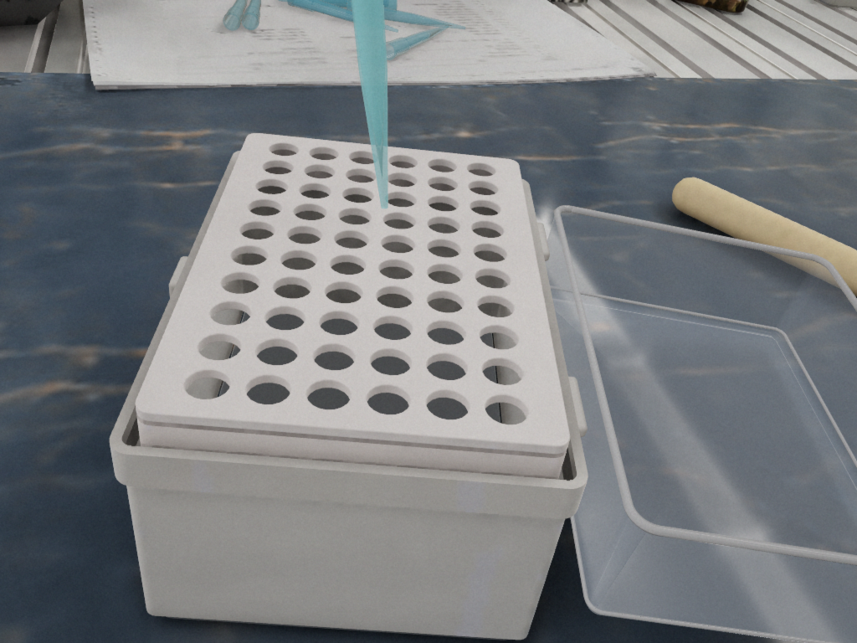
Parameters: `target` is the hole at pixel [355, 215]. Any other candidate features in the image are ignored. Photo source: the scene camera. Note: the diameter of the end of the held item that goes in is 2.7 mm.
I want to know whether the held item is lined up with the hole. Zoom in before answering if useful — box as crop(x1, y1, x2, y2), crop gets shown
crop(260, 100, 450, 290)
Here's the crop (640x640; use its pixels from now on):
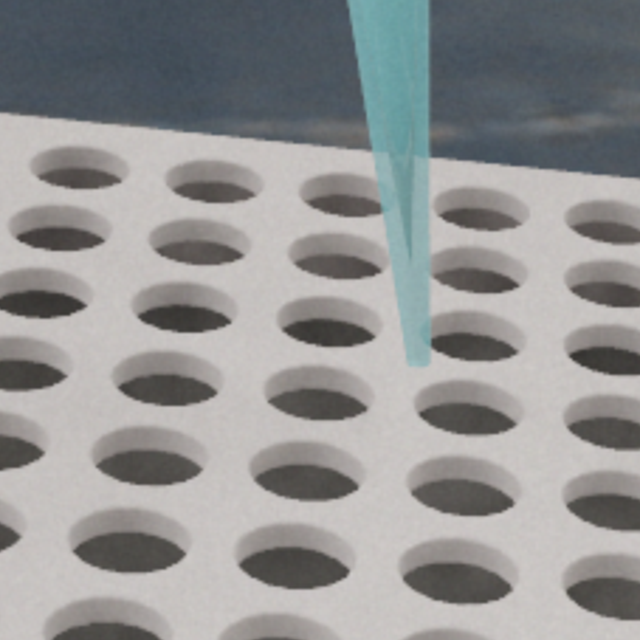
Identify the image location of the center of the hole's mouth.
(319, 391)
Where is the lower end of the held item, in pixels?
(419, 363)
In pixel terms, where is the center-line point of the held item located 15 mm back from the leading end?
(401, 150)
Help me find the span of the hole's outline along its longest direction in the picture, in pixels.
110
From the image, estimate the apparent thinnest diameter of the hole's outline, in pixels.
55
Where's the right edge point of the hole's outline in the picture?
(374, 396)
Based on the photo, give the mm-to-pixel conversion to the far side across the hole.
7.1
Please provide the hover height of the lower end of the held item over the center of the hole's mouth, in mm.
4.1
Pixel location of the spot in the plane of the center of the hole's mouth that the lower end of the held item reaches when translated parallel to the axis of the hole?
(414, 415)
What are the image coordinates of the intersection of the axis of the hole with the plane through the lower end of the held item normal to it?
(322, 339)
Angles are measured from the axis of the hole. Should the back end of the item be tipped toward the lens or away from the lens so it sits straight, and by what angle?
Toward the lens, 9.4°
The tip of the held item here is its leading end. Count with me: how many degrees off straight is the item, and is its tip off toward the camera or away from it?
9.4 degrees, toward the camera.
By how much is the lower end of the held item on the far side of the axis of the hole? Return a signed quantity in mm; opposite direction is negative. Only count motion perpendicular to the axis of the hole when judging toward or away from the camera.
-2.2
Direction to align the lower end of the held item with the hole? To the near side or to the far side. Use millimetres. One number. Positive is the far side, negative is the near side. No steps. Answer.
+2.2
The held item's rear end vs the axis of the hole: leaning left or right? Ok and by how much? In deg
9.2° left
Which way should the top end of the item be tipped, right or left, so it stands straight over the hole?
It should be tipped right.
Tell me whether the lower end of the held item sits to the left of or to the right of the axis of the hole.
Right
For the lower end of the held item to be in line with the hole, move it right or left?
Left
